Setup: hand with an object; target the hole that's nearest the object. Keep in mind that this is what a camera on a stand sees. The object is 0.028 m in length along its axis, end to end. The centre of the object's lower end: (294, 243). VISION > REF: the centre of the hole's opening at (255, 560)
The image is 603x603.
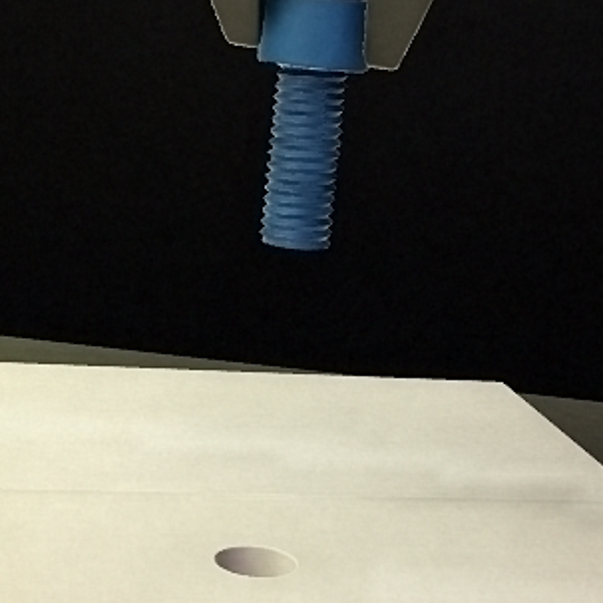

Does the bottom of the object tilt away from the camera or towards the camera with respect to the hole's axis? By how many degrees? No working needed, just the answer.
0 deg
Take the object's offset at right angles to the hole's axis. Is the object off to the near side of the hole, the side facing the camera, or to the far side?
far
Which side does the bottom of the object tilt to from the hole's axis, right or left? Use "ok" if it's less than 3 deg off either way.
ok
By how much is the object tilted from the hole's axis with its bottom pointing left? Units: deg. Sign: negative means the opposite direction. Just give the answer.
0
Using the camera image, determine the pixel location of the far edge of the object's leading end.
(294, 237)
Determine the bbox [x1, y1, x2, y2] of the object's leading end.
[258, 236, 329, 249]
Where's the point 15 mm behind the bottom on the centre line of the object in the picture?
(308, 112)
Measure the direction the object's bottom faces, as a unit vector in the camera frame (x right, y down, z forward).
[-0.11, 0.99, 0.10]
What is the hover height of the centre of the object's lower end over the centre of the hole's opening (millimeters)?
34.7
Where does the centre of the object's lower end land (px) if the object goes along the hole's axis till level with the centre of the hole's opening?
(265, 536)
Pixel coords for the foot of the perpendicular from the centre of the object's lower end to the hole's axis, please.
(285, 254)
